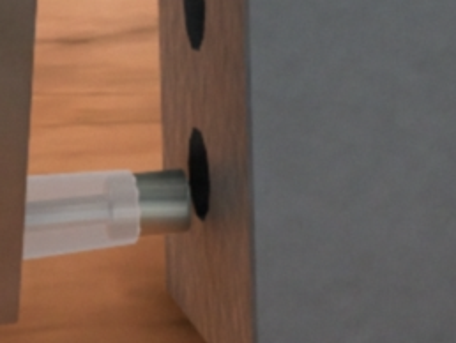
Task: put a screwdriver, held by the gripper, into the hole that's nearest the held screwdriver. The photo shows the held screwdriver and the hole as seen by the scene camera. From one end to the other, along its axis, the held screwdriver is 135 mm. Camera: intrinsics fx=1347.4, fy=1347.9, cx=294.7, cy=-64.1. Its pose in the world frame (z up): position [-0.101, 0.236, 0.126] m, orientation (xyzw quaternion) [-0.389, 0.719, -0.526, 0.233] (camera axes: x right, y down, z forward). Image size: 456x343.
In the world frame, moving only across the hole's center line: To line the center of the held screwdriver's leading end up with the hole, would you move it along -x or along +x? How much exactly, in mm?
+x, 4.1 mm

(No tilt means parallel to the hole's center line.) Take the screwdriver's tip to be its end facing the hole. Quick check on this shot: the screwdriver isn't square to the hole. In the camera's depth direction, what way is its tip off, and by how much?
Toward the camera, 2.4°

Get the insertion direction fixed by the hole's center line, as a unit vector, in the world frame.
[-0.32, -0.95, 0.00]

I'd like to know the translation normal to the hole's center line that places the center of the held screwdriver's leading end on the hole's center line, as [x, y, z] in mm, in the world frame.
[4.1, -1.4, 1.4]

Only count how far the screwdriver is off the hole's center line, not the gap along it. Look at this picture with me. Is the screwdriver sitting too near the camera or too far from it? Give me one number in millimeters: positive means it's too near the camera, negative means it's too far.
+2.9 mm

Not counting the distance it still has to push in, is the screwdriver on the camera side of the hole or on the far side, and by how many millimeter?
On the camera side, 2.9 mm.

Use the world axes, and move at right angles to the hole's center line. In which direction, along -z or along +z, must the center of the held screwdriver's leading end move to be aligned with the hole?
+z

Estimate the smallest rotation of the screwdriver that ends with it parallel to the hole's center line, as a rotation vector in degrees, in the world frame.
[2, -1, 2]

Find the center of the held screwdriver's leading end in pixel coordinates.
(186, 200)

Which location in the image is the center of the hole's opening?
(198, 174)

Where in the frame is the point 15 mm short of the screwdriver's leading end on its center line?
(77, 212)

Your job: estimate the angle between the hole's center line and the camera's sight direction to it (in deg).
77.0 degrees

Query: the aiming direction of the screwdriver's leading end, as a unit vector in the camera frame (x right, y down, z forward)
[0.96, -0.05, 0.27]

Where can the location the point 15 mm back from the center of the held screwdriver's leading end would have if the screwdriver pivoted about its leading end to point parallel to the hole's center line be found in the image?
(77, 210)

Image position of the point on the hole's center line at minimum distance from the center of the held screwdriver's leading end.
(179, 175)

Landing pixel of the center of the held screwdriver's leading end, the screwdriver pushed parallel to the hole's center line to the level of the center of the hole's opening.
(205, 198)
